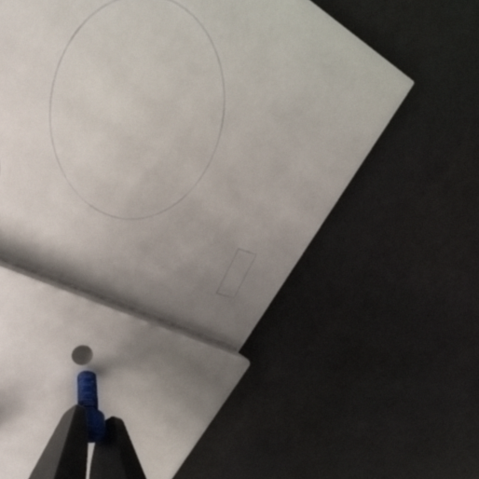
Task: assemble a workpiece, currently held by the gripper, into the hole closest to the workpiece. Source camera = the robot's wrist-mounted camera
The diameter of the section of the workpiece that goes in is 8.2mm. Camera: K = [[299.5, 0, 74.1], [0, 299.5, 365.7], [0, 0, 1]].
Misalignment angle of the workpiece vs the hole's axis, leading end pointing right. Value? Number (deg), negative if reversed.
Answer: 10
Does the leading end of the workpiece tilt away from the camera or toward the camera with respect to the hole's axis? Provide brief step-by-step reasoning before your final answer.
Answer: If it were straight, the workpiece would be seen about 29° from end-on
It's seen about 50° from end-on
Its rear end leans 50 - 29 = 21° away from the camera, so its leading end points toward the camera
So: Toward
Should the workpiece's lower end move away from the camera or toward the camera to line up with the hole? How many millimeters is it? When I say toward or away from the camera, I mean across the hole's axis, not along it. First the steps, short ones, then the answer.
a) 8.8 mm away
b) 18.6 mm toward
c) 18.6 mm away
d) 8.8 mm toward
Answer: Leading end at (86, 376), hole at (82, 355)
Gap along the axis ≈ 2.6 mm
Pushed straight in, it lands at (85, 373)
Its miss has a component of 18.2 px away from the camera
Scale that way ≈ 2.07 px/mm
Offset = 18.2 / 2.07 = 8.8 mm
So: d
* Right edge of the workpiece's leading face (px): (96, 374)
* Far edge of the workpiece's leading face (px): (88, 381)
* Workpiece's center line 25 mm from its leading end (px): (88, 427)
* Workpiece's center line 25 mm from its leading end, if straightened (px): (95, 408)
